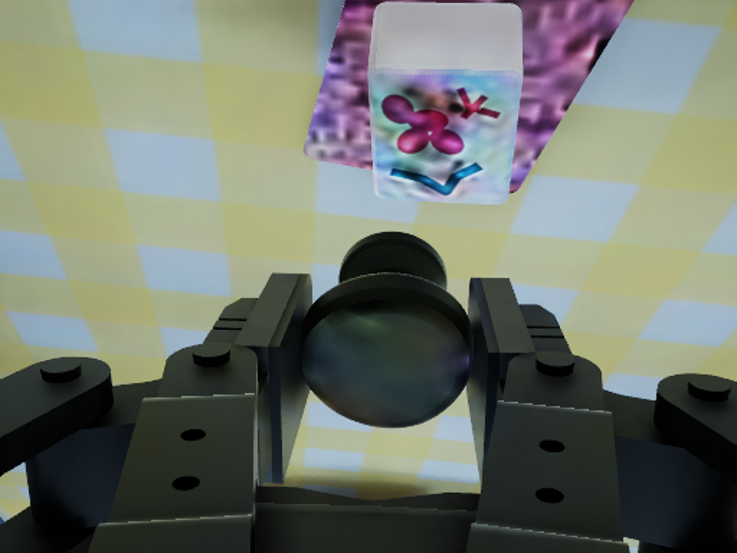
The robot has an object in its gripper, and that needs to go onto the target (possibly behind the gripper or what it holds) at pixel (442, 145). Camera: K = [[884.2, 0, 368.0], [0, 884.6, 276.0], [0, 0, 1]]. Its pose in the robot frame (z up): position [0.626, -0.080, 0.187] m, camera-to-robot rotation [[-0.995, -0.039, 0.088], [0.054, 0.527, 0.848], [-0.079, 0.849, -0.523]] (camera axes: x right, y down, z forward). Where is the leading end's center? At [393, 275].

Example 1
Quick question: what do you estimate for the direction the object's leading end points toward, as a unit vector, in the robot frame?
[0.04, 0.40, -0.92]

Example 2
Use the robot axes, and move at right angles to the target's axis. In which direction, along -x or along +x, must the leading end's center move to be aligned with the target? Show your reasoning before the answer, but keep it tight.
Move right ≈ 8.2 mm, along [-1.00, 0.04, 0.00]
Move farther from the camera ≈ -2.4 mm, along [0.04, 1.00, 0.00]
x: 8.2 × -1.0 + -2.4 × 0.04 = -8.3 mm
So: -x

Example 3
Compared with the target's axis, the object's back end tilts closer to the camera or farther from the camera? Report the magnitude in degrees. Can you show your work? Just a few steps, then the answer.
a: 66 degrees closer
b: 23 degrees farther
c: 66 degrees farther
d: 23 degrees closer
If it were straight, the object would be seen about 58° from end-on
It's seen about 35° from end-on
Its back end leans 58 - 35 = 23° closer to the camera, so its leading end points farther from the camera
So: d

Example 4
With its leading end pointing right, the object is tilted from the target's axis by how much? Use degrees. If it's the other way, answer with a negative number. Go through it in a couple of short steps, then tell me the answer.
Leading end at [393, 275]
20 mm back along its center line: [390, 339]
If it were straight, that would be at [386, 367]
The difference has a component of 2.7 px right
At about 5.57 px/mm, that's 2.7 / 5.57 = 0.5 mm
Its back end leans asin(0.5 / 20) = 1° that way, so its leading end points left
So: -1

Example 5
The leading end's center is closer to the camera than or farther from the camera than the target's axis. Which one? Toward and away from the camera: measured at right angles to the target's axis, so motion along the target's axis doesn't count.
Farther

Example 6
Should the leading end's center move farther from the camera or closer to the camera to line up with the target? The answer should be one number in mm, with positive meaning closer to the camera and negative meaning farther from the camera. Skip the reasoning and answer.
2.4

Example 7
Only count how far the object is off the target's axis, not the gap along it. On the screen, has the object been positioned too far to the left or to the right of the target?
It has been positioned too far to the left.

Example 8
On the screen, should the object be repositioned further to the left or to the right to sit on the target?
It should be repositioned further to the right.

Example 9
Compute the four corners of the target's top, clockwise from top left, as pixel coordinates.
[364, 71], [524, 74], [506, 207], [375, 203]

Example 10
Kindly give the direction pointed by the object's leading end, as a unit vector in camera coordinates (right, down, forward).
[0.05, -0.57, 0.82]

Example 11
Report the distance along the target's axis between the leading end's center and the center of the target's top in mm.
31.2 mm

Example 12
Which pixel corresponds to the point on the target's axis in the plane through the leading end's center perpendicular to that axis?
[436, 271]

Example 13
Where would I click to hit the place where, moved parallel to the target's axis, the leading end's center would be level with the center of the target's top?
[402, 151]
